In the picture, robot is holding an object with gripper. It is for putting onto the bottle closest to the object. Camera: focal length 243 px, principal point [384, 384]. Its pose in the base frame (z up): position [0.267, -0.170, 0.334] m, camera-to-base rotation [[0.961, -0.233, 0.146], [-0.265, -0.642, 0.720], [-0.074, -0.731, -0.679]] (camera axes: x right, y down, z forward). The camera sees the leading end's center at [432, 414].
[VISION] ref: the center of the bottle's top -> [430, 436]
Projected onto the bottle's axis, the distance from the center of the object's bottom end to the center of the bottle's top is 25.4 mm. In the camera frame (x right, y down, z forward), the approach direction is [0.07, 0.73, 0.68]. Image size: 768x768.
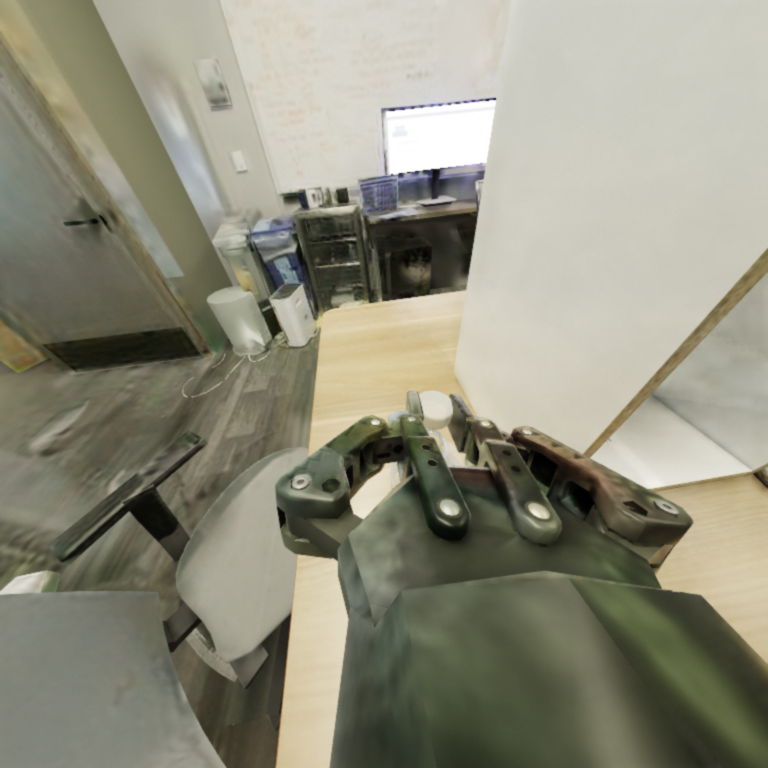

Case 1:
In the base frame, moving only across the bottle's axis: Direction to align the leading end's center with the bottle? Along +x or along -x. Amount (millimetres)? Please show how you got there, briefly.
Move right ≈ 0.0 mm, along [0.89, -0.46, 0.00]
Move farther from the camera ≈ -0.8 mm, along [0.46, 0.89, 0.00]
x: 0.0 × 0.89 + -0.8 × 0.46 = -0.4 mm
Answer: -x, 0.4 mm
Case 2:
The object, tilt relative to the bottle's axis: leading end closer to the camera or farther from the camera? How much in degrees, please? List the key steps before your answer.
If it were straight, the object would be seen about 40° from end-on
It's seen about 40° from end-on
Its rear end leans 40 - 40 = 0°
Answer: 0°
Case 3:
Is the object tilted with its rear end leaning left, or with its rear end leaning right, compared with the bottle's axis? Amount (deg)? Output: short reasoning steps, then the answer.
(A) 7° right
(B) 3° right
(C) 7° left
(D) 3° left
Leading end at [432, 414]
10 mm back along its center line: [434, 404]
If it were straight, that would be at [433, 404]
The difference has a component of 1.8 px right
At about 1.56 px/mm, that's 1.8 / 1.56 = 1.2 mm
Its rear end leans asin(1.2 / 10) = 7° that way, so its leading end points left
Answer: A
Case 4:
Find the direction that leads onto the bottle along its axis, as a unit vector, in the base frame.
[0.00, 0.00, -1.00]
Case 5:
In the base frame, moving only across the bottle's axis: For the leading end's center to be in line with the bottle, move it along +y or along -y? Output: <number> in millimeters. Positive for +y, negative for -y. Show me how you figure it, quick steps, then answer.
Move right ≈ 0.0 mm, along [0.89, -0.46, 0.00]
Move farther from the camera ≈ -0.8 mm, along [0.46, 0.89, 0.00]
y: 0.0 × -0.46 + -0.8 × 0.89 = -0.7 mm
Answer: -0.7
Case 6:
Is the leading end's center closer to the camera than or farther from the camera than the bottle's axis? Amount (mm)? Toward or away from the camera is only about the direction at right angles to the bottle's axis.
farther, 0.8 mm
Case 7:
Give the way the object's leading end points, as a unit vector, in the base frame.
[-0.10, 0.06, -0.99]
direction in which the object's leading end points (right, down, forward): [-0.04, 0.71, 0.70]
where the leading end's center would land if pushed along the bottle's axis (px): [430, 436]
